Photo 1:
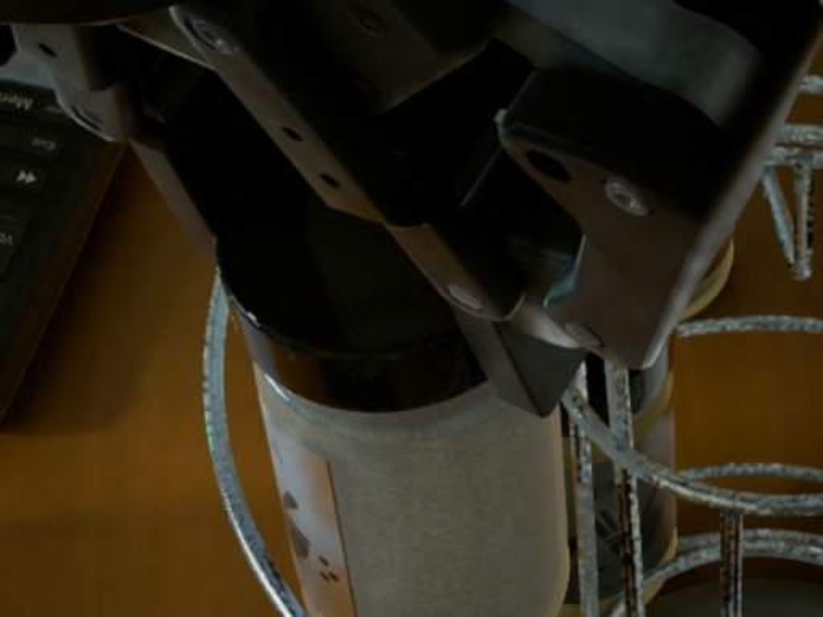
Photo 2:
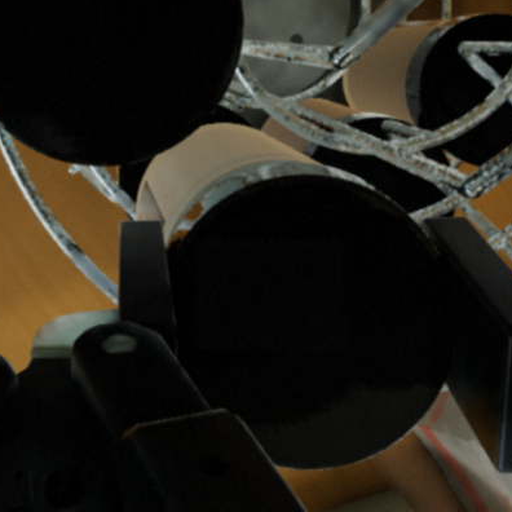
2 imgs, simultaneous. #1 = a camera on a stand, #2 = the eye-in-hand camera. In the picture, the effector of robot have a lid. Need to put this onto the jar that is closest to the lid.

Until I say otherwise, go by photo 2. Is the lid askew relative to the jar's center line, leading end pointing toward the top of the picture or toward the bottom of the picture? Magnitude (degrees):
Up, 1°
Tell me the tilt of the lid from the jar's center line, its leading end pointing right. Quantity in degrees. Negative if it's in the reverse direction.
3
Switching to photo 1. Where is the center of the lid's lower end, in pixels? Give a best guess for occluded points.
(393, 277)
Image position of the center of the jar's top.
(398, 309)
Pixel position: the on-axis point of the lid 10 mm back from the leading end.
(382, 232)
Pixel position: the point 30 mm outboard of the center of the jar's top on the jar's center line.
(378, 175)
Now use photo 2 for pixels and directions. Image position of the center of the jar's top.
(282, 283)
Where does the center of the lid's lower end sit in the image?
(294, 299)
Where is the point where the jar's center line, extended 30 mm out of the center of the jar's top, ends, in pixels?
(325, 339)
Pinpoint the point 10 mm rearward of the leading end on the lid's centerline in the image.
(304, 318)
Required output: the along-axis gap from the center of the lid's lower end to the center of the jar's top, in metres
0.008 m
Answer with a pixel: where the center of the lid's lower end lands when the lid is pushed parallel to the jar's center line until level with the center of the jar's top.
(284, 286)
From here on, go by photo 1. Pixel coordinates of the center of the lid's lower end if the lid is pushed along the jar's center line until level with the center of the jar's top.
(398, 312)
